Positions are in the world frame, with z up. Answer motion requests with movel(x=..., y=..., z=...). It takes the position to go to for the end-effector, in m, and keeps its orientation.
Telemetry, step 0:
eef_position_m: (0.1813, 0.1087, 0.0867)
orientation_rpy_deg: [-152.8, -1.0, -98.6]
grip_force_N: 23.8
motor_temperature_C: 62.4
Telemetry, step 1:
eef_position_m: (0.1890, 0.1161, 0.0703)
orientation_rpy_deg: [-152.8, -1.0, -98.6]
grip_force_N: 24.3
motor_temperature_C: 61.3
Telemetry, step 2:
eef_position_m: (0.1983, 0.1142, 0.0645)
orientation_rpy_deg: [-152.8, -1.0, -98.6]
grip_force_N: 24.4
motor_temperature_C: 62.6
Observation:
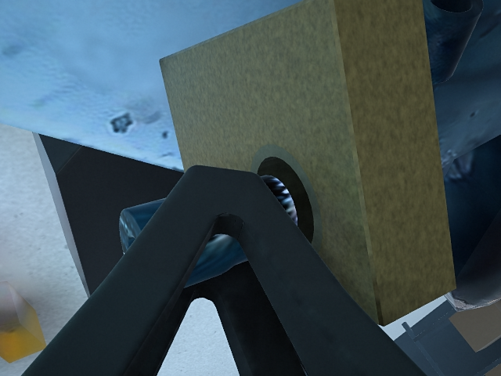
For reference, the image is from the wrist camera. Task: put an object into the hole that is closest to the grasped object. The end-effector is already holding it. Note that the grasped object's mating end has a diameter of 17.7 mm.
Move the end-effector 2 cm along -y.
movel(x=0.1983, y=0.0942, z=0.0645)

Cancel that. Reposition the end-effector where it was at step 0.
movel(x=0.1813, y=0.1087, z=0.0867)
